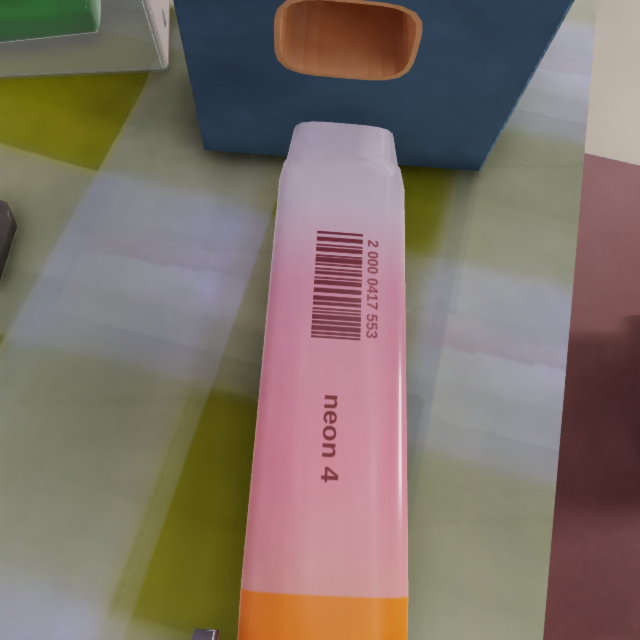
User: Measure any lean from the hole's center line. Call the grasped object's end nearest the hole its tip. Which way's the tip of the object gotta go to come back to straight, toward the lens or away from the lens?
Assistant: Away
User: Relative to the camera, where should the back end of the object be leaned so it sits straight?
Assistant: Toward the camera
